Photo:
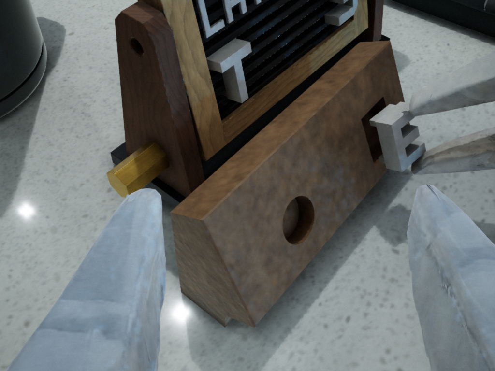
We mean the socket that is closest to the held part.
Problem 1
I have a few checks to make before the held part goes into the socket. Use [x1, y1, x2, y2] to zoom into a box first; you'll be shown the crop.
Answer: [320, 90, 470, 240]
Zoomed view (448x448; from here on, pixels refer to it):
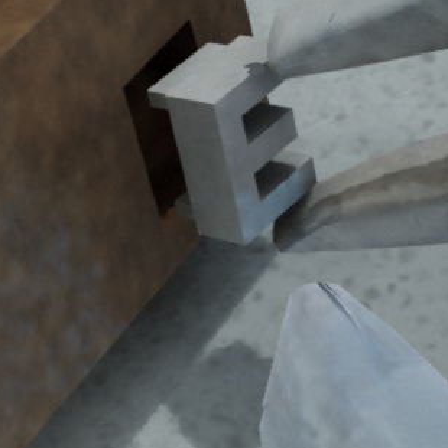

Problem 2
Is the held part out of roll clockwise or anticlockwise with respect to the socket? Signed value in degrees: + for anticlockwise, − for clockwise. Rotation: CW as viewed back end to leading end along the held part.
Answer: -1

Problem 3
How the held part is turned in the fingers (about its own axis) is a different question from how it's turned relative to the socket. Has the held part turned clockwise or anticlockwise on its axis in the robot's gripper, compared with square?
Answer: clockwise

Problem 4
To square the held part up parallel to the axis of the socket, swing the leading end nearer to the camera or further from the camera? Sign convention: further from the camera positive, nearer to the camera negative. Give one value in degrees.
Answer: -7

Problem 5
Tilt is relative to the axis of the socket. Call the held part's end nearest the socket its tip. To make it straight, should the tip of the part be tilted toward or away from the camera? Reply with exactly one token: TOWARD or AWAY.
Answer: TOWARD
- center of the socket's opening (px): (177, 126)
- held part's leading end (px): (192, 130)
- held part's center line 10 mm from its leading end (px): (236, 138)
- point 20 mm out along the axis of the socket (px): (274, 134)
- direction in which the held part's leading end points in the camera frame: [-0.61, -0.23, 0.76]
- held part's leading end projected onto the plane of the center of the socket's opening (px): (175, 128)
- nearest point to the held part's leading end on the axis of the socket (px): (194, 127)
